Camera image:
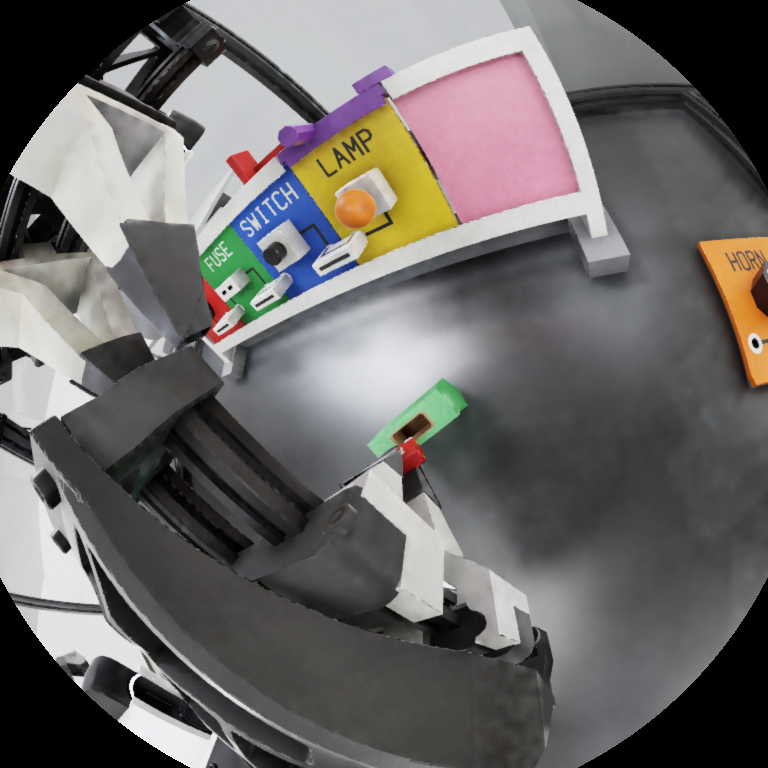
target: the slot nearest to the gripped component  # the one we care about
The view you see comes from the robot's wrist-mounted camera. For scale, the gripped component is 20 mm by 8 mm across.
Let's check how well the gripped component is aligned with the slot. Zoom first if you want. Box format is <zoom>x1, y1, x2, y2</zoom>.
<zoom>330, 390, 430, 490</zoom>
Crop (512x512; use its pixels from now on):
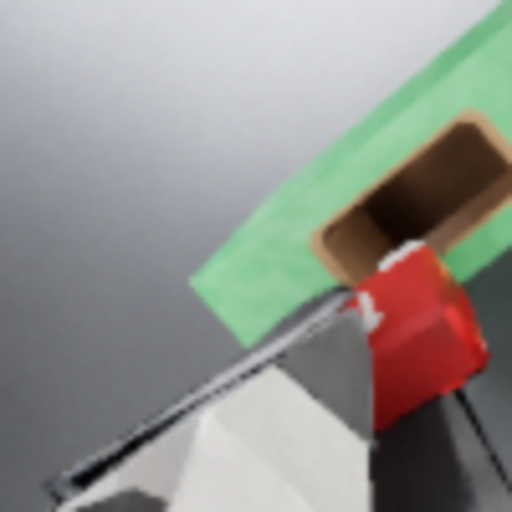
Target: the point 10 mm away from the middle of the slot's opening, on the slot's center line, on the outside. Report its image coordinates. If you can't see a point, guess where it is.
(398, 245)
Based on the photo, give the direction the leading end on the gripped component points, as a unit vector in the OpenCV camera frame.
[-0.04, -0.22, 0.97]
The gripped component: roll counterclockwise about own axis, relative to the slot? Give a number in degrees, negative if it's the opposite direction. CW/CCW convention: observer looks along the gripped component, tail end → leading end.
-9
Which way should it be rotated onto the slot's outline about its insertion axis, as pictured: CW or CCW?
CCW
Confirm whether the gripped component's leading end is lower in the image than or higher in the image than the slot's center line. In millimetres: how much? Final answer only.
lower, 6.2 mm
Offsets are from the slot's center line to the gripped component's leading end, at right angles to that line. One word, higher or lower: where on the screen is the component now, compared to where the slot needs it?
lower
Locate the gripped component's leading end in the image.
(350, 281)
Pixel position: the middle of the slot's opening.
(419, 211)
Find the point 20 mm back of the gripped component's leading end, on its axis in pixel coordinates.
(369, 375)
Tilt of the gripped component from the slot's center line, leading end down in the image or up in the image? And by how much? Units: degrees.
up, 2 degrees
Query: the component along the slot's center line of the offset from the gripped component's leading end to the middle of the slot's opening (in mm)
5.3 mm
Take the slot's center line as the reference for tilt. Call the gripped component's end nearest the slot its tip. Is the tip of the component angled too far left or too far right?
Too far left
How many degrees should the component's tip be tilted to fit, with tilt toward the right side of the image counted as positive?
19°
